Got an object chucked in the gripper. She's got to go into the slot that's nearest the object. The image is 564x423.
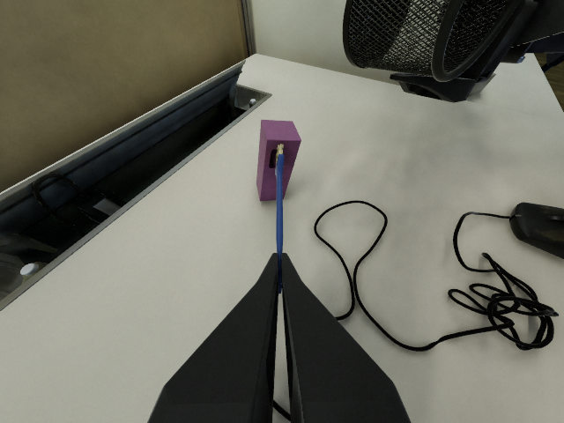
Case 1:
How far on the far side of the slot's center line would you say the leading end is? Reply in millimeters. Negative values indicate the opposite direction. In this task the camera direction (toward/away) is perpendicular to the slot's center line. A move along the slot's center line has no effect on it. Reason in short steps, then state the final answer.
Leading end at (279, 151), slot at (273, 159)
Gap along the axis ≈ 1.3 mm
Pushed straight in, it lands at (279, 150)
Its miss has a component of 6.8 px toward the camera
Scale that way ≈ 0.81 px/mm
Offset = 6.8 / 0.81 = 8.4 mm
So: -8.4
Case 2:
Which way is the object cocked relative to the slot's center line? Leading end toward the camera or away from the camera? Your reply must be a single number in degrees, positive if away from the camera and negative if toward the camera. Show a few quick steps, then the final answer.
Leading end at (279, 151)
50 mm back along its center line: (279, 192)
If it were straight, that would be at (292, 191)
The difference has a component of 2.1 px toward the camera
At about 0.75 px/mm, that's 2.1 / 0.75 = 2.8 mm
Its back end leans asin(2.8 / 50) = 3° that way, so its leading end points away from the camera
So: 3
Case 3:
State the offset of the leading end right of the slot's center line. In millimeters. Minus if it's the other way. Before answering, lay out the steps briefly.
Leading end at (279, 151), slot at (273, 159)
Gap along the axis ≈ 1.3 mm
Pushed straight in, it lands at (279, 150)
Its miss has a component of 7.8 px right
Scale that way ≈ 1.03 px/mm
Offset = 7.8 / 1.03 = 7.6 mm
So: 7.6
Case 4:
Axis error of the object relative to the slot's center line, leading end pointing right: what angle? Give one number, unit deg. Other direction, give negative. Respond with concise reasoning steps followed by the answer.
Leading end at (279, 151)
50 mm back along its center line: (279, 192)
If it were straight, that would be at (292, 191)
The difference has a component of 13.2 px left
At about 1.26 px/mm, that's 13.2 / 1.26 = 10.5 mm
Its back end leans asin(10.5 / 50) = 12° that way, so its leading end points right
So: 12
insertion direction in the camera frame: [-0.23, -0.83, 0.51]
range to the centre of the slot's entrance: 17.7 cm
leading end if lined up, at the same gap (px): (273, 160)
